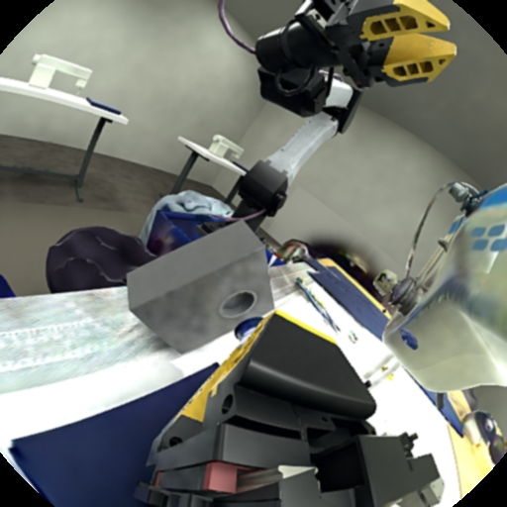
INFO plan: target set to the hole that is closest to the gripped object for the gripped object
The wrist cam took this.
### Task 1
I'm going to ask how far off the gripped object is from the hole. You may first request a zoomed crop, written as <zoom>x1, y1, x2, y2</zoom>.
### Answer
<zoom>180, 260, 290, 370</zoom>
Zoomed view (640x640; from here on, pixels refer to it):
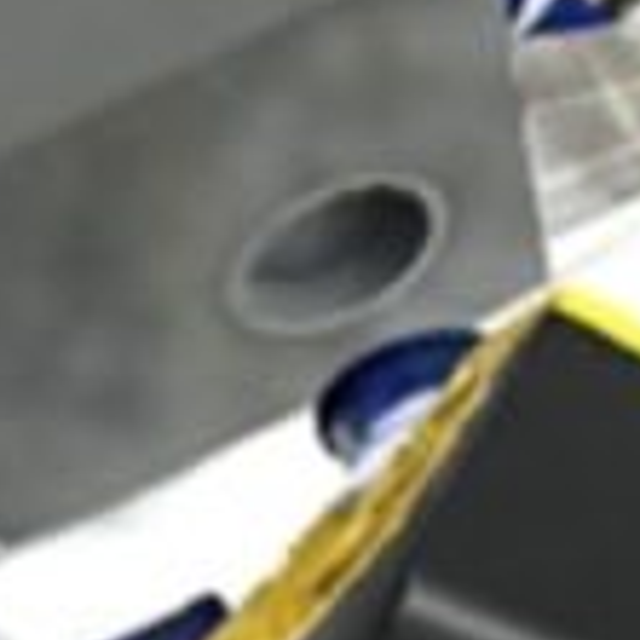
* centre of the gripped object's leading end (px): (417, 397)
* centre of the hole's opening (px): (339, 258)
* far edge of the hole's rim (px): (364, 304)
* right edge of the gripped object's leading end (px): (516, 354)
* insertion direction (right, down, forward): [-0.44, -0.60, 0.67]
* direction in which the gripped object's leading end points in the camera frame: [-0.31, -0.56, 0.77]
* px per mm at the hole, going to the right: 8.6
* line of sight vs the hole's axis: 57.1°

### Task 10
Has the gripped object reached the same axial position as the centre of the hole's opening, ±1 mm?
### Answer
no
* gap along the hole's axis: 2.35 cm
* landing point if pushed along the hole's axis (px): (325, 233)

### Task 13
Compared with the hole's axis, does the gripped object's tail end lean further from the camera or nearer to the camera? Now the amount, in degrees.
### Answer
7.2° nearer

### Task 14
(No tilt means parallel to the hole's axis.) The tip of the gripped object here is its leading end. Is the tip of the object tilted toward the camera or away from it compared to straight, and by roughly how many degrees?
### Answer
Away from the camera, 7.2°

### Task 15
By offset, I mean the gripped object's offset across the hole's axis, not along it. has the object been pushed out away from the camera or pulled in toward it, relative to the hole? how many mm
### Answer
pulled in toward the camera, 6.0 mm

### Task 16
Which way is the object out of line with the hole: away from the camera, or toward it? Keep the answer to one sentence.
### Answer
It is out of line toward the camera.

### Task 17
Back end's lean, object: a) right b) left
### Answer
b

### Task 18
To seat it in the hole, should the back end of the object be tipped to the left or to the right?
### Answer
right
